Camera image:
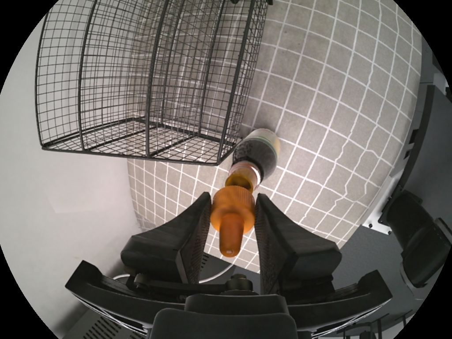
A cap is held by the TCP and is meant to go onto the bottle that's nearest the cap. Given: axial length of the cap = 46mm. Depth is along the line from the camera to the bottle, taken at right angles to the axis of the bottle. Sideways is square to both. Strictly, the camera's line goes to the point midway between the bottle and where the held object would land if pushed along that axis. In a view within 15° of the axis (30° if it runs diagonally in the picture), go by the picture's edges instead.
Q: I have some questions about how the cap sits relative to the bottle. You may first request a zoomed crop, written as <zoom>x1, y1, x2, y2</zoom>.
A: <zoom>170, 160, 290, 280</zoom>
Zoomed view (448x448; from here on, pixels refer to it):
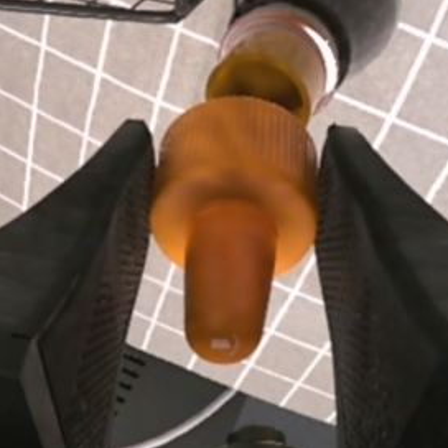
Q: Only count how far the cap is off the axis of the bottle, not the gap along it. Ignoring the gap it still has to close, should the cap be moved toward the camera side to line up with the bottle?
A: Yes
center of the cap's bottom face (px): (237, 162)
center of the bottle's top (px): (256, 103)
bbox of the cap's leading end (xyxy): [158, 95, 317, 220]
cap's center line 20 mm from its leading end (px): (231, 232)
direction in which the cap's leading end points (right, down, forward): [0.09, -0.44, 0.90]
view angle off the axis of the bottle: 33 degrees
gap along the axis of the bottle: 20.8 mm
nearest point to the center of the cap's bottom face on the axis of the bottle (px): (227, 153)
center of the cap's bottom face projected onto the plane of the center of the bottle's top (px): (265, 112)
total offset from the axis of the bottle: 2.9 mm
